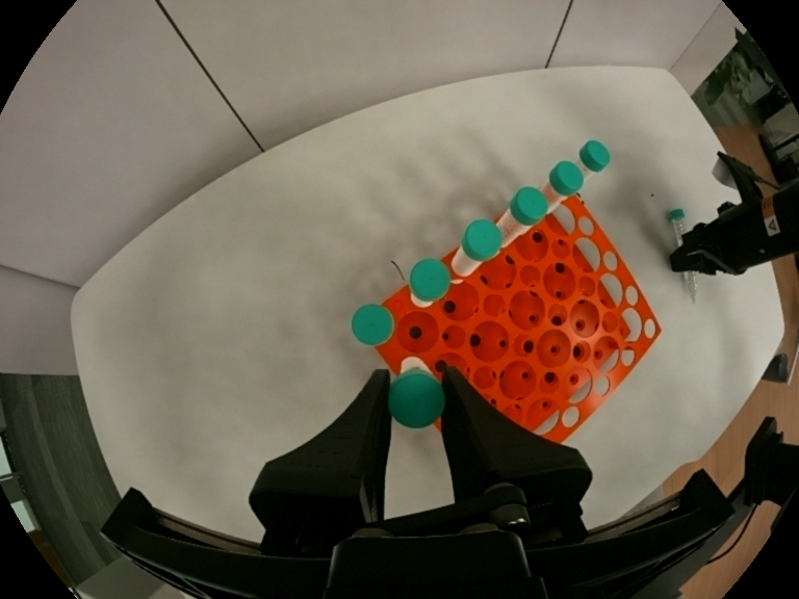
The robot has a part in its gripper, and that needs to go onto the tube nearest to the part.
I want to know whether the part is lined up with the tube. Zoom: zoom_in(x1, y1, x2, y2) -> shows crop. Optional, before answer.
zoom_in(380, 340, 490, 450)
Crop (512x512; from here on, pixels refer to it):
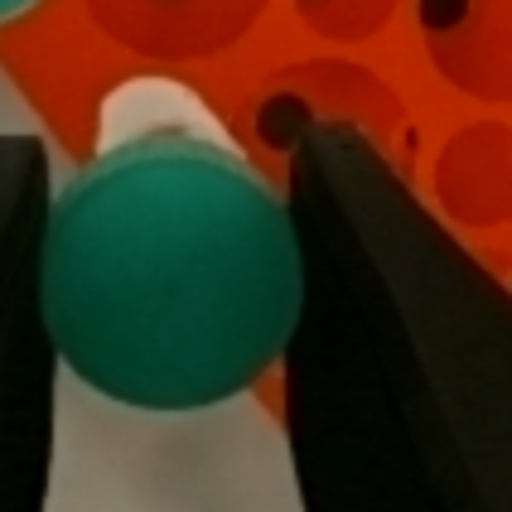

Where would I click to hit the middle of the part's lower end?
x=168, y=260

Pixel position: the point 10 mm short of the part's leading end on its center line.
x=171, y=287

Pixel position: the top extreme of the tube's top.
x=176, y=117

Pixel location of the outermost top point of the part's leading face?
x=168, y=134

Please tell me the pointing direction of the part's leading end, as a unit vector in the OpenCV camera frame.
[0.03, 0.11, 0.99]

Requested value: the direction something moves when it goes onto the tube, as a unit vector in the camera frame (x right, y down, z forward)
[0.02, 0.12, 0.99]

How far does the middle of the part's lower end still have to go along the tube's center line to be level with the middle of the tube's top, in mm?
Hard to tell from nearly end-on: roughly 27 to 43 mm. A side view would help.

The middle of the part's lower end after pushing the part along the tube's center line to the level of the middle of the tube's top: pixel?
x=159, y=201

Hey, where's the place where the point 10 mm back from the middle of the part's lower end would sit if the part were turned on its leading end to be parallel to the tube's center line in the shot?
x=172, y=286

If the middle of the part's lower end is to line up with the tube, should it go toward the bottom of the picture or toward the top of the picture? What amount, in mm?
0 mm

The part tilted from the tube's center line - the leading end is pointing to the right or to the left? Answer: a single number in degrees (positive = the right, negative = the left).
+0.2
